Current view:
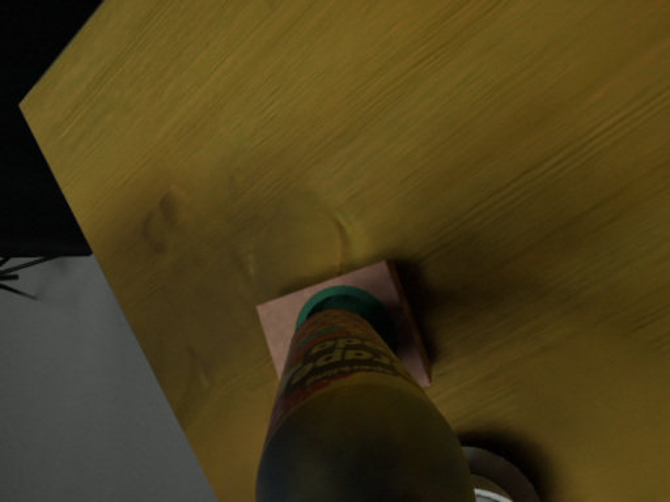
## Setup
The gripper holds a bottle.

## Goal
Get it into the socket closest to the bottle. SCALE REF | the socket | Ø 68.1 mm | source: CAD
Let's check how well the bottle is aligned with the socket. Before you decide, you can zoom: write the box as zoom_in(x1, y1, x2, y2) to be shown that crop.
zoom_in(10, 102, 410, 502)
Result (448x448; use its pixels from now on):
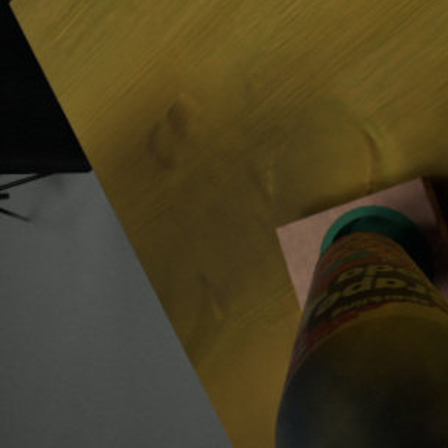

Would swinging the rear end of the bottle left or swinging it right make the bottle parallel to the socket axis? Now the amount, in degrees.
left, 21°

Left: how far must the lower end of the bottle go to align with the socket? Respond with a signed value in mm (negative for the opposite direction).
-0.9

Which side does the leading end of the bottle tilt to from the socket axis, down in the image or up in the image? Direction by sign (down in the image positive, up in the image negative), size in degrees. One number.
0

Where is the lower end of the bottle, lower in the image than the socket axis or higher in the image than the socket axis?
lower

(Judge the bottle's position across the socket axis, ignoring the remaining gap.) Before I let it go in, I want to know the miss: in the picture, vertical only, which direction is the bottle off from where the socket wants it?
Down

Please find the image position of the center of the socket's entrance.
(374,265)

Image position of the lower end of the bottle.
(364,282)

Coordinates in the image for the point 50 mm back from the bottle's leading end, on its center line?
(370,312)

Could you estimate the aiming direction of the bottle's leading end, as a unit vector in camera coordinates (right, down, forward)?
[-0.07, 0.00, 1.00]

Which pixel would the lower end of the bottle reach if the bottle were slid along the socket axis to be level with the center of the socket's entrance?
(372,273)

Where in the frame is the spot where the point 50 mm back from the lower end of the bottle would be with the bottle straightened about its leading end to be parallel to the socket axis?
(335,310)
